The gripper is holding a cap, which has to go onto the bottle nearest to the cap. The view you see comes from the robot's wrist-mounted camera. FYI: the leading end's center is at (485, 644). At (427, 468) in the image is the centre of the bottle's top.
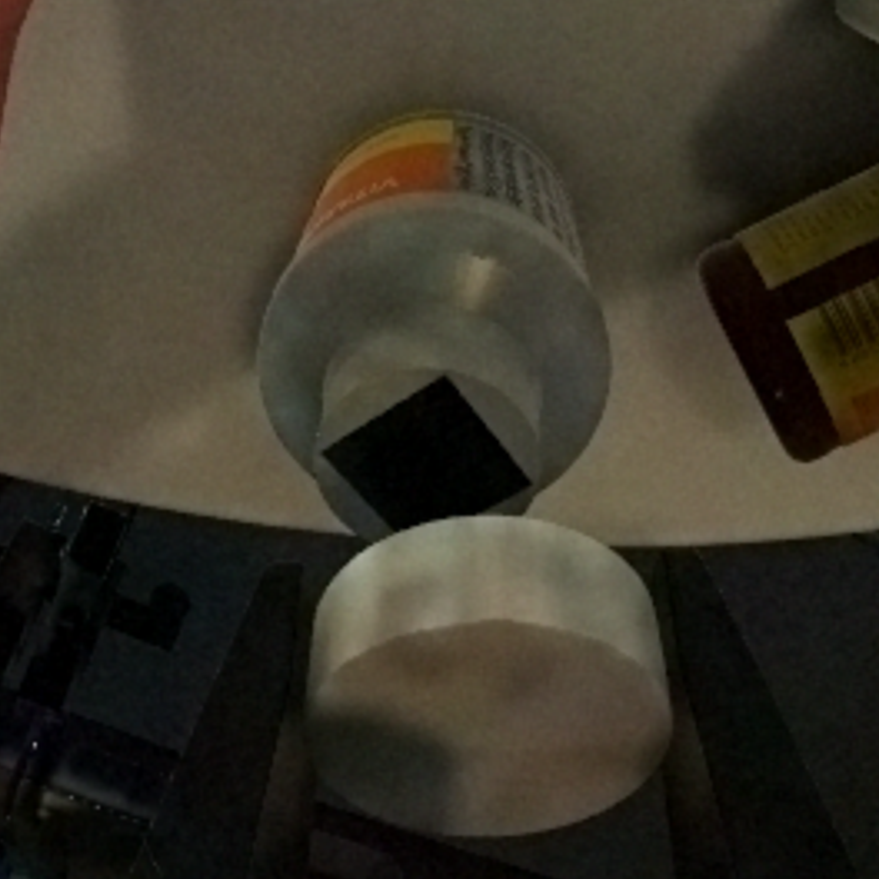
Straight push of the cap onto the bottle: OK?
No. Swing the cap's rear end 5 degrees toward the viewer, pivoting on its leading end. Move the cap 8 mm to the left and 4 mm toward the viewer. Then guide it straight on.
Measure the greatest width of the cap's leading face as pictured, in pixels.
343
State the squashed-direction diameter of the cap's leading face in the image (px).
226
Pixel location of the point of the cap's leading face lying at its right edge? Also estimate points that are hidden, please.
(653, 645)
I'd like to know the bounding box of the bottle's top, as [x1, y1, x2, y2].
[313, 369, 539, 555]
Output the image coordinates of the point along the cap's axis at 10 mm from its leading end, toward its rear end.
(487, 713)
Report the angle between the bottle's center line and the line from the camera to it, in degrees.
34
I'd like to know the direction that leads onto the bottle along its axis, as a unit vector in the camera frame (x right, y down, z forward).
[0.04, -0.69, 0.72]
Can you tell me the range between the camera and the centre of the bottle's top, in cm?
13.4 cm
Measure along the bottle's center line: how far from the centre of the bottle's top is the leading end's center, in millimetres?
30 mm
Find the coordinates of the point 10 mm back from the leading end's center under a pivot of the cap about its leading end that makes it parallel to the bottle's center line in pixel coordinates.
(485, 708)
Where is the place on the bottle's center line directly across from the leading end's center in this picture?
(417, 619)
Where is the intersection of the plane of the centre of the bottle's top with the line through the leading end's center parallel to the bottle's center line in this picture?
(483, 491)
